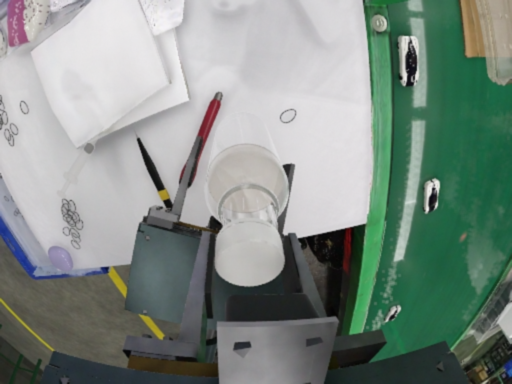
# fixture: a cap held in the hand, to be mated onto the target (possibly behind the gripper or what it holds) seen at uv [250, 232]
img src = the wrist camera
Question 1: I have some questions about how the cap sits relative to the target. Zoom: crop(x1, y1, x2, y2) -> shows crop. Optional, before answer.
crop(190, 180, 300, 290)
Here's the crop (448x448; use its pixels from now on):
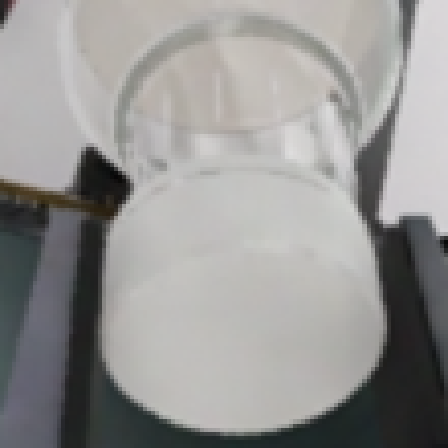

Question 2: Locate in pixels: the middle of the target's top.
(246, 212)

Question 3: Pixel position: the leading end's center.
(237, 256)

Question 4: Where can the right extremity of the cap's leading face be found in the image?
(369, 245)

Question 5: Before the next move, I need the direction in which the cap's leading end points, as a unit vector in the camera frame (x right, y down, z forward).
[-0.06, -0.52, 0.85]

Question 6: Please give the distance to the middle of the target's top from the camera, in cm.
15.6 cm

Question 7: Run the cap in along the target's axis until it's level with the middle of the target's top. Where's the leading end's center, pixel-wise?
(236, 242)

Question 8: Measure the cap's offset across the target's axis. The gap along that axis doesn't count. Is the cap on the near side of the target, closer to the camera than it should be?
No

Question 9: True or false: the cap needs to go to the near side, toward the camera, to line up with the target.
True

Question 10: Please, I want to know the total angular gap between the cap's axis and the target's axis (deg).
2°
